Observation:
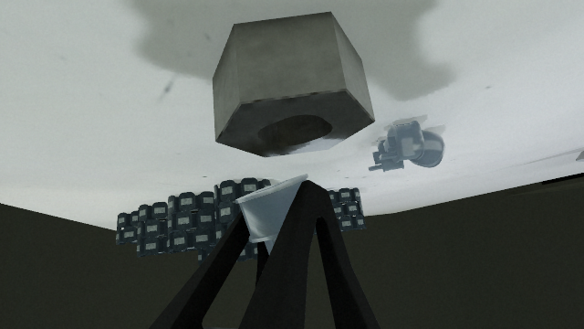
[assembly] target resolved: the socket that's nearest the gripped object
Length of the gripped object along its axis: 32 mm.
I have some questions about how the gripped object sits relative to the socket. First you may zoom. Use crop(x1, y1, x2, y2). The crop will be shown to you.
crop(130, 60, 380, 310)
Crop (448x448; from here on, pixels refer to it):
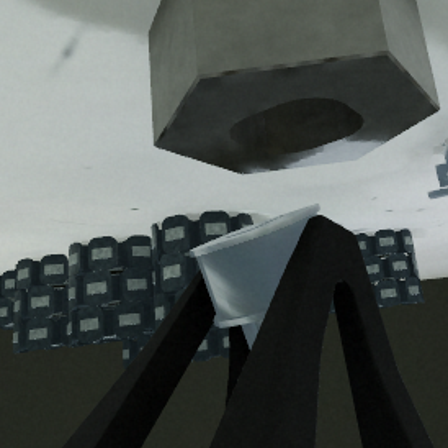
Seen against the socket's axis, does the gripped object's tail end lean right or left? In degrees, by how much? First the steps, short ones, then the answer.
Leading end at (255, 226)
10 mm back along its center line: (268, 263)
If it were straight, that would be at (259, 265)
The difference has a component of 8.9 px right
At about 4.02 px/mm, that's 8.9 / 4.02 = 2.2 mm
Its tail end leans asin(2.2 / 10) = 13° that way, so its leading end points left
Final answer: 13° right
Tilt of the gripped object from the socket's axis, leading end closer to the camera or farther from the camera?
Closer
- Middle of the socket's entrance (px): (297, 129)
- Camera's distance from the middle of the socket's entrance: 13.1 cm
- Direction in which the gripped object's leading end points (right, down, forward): [-0.34, -0.94, 0.00]
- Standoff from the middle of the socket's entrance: 24.8 mm
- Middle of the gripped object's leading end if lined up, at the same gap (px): (309, 219)
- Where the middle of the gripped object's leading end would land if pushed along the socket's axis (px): (245, 134)
